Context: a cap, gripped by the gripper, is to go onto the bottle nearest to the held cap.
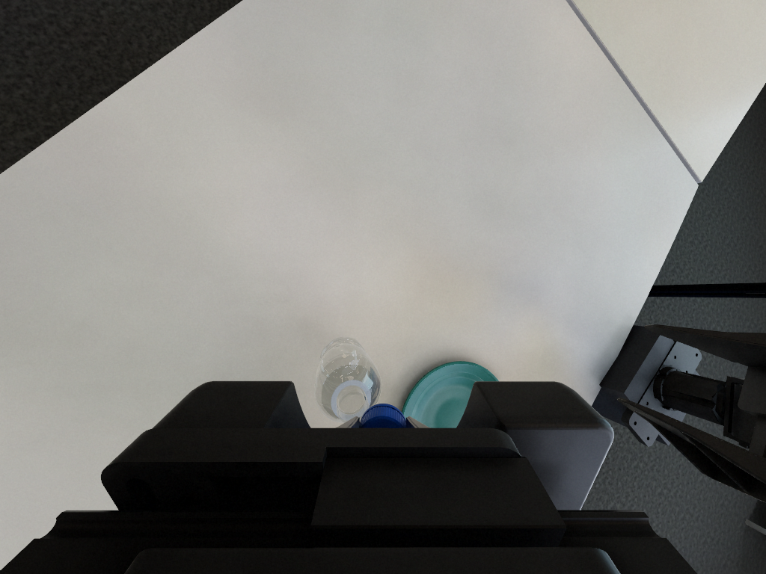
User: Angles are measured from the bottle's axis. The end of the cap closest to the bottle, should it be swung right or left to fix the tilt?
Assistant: It should be swung left.

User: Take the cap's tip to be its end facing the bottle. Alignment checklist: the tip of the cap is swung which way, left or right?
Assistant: right

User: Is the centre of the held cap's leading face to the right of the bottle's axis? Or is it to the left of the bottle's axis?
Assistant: right

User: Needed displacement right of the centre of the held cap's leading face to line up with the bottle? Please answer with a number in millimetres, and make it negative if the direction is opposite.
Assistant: -15.7
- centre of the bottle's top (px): [353, 408]
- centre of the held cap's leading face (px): [383, 427]
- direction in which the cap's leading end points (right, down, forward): [0.03, 0.01, 1.00]
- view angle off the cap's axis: 31°
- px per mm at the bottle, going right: 1.4
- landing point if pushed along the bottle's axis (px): [374, 404]
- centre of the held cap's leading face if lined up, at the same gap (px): [358, 432]
